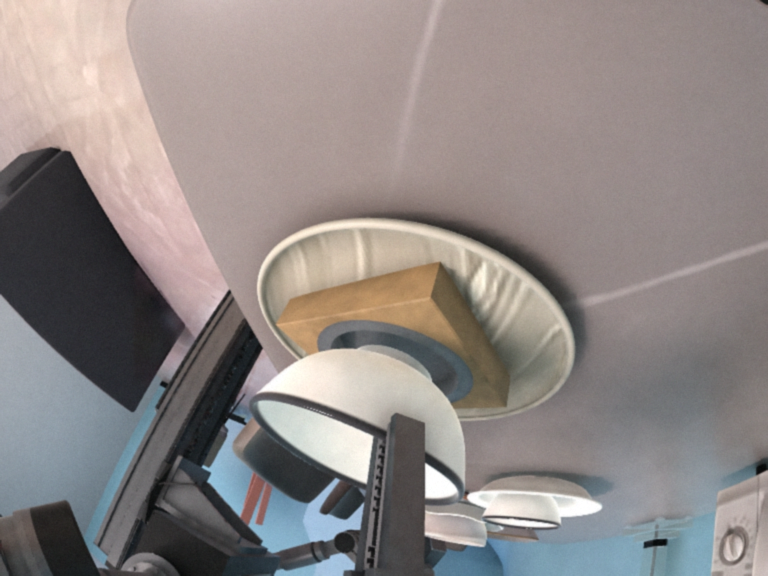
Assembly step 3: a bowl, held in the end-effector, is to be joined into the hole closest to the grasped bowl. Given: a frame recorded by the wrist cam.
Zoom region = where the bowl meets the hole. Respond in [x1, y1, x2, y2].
[280, 180, 550, 450]
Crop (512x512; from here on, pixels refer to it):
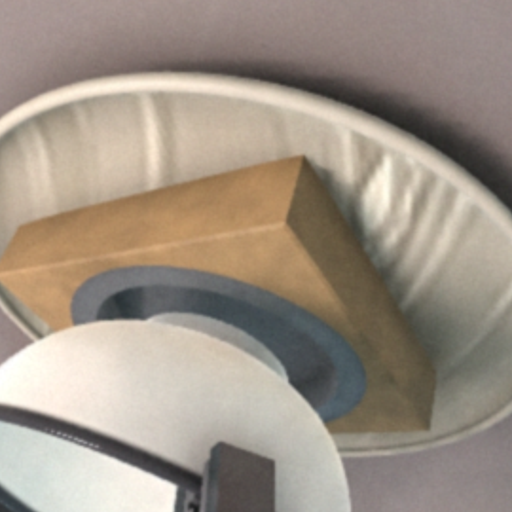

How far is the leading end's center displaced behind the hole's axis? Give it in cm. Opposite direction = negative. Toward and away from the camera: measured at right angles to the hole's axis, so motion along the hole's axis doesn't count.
-1.1

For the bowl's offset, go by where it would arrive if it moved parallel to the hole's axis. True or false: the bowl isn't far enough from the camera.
True

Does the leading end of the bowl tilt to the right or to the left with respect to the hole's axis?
right

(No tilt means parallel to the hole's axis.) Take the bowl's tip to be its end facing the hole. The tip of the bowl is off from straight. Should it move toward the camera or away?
toward

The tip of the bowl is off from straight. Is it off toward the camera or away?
away
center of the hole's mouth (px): x=213, y=360
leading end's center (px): x=212, y=361
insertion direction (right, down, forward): [0.29, -0.73, 0.62]
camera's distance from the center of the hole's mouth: 22.0 cm
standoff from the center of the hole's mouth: 0.6 cm
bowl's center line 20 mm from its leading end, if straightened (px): x=193, y=420
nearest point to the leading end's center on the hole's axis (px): x=208, y=376
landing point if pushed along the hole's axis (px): x=218, y=345
